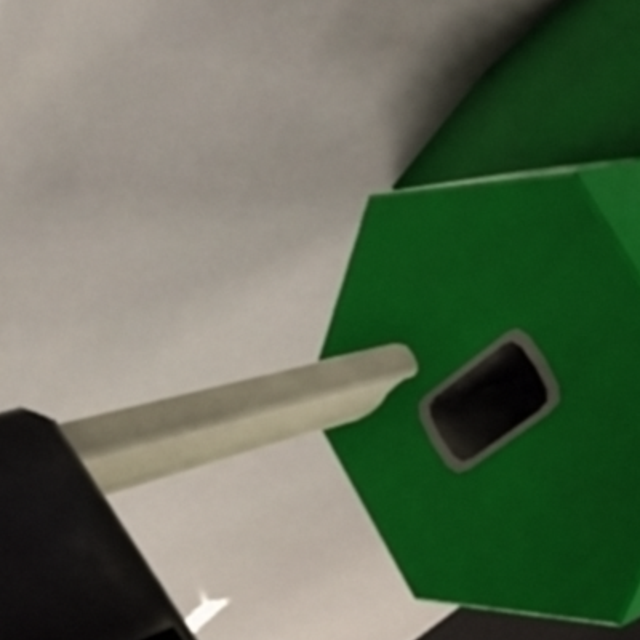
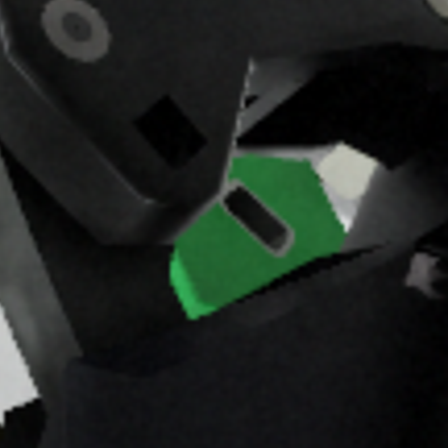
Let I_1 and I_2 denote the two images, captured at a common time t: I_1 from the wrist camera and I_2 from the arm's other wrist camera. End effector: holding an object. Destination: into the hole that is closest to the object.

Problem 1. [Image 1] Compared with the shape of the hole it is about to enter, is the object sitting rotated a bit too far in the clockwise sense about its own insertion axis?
No

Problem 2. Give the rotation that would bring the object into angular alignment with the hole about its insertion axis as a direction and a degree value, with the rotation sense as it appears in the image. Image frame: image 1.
clockwise 2.0 deg

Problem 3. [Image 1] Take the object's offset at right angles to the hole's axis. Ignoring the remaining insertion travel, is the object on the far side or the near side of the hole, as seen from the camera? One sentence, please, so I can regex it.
It is on the near side.

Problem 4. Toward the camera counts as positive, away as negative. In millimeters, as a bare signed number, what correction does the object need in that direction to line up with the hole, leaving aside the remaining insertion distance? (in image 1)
-3.5

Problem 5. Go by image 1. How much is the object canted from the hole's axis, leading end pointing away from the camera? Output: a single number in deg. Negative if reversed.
1.3

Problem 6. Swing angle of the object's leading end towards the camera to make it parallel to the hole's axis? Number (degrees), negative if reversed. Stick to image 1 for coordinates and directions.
1.3

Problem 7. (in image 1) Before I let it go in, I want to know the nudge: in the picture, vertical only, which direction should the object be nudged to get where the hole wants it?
Down
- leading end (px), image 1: (391, 378)
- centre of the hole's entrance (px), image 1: (486, 403)
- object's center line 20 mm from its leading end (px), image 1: (258, 414)
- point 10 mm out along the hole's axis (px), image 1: (430, 420)
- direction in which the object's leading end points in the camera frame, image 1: [0.71, -0.18, 0.68]
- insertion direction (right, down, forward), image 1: [0.73, -0.19, 0.66]
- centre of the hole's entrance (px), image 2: (256, 218)
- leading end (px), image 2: (332, 183)
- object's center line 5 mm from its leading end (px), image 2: (347, 172)
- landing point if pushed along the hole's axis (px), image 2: (281, 222)
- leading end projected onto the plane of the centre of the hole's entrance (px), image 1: (497, 349)

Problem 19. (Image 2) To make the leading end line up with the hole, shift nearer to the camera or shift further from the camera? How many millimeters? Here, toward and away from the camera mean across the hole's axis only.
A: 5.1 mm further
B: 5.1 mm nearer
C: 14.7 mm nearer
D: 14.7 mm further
B
